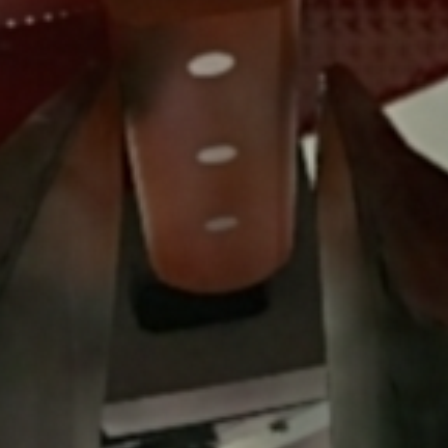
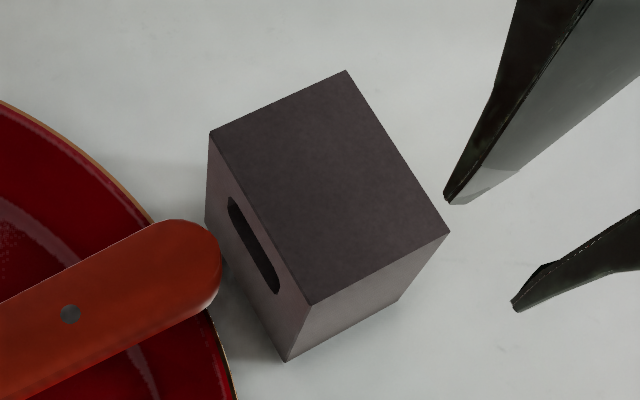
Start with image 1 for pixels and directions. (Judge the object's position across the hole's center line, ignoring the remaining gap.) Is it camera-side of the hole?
No.
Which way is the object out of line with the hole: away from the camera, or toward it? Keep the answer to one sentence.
It is out of line away from the camera.
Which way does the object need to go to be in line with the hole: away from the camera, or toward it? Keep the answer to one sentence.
It needs to go toward the camera.
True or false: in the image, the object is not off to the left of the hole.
True
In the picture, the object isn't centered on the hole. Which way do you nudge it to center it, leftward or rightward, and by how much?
Leftward, 4.7 mm
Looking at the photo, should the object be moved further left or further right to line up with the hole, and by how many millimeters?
Further left, 4.7 mm
